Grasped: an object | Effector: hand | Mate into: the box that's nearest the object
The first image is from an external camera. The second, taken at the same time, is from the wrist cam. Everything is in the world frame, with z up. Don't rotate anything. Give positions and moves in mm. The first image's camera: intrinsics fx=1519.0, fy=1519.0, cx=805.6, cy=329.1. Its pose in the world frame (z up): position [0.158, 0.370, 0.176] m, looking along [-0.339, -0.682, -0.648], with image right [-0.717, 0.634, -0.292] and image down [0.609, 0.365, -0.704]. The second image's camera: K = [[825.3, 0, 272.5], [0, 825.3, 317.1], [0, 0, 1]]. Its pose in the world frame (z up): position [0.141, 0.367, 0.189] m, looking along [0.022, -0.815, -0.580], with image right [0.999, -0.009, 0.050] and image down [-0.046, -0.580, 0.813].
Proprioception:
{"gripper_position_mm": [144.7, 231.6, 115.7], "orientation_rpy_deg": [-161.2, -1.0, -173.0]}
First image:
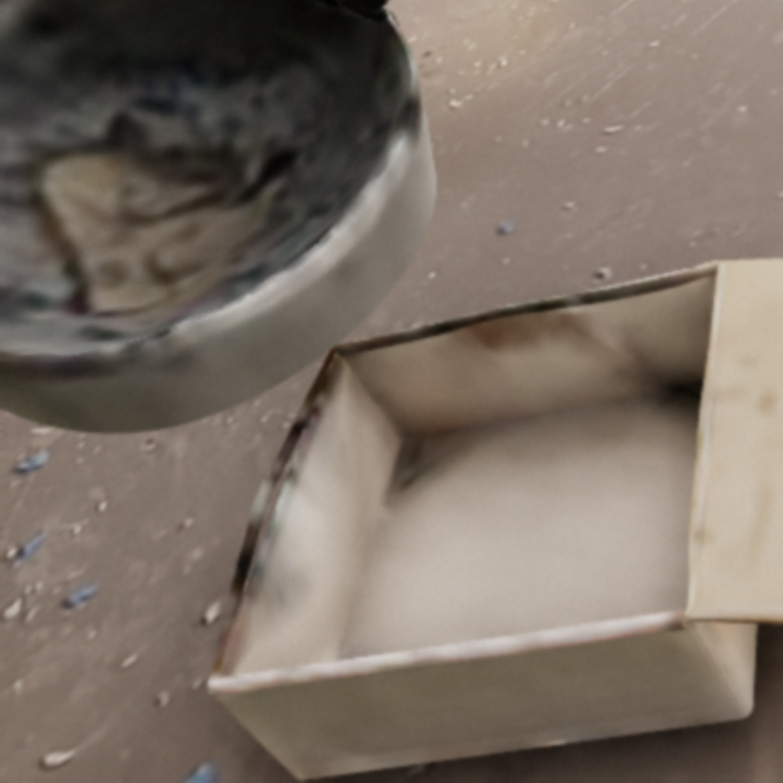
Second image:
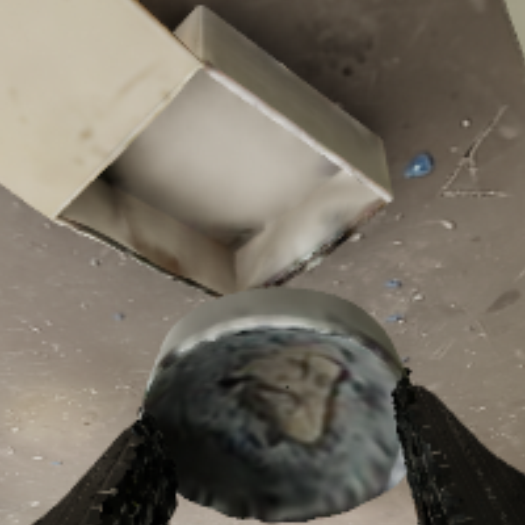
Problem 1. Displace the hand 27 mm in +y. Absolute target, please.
[144.7, 258.6, 115.7]
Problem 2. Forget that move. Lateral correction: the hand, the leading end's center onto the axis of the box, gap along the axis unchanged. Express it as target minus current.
[-10.6, 8.0, 0.0]
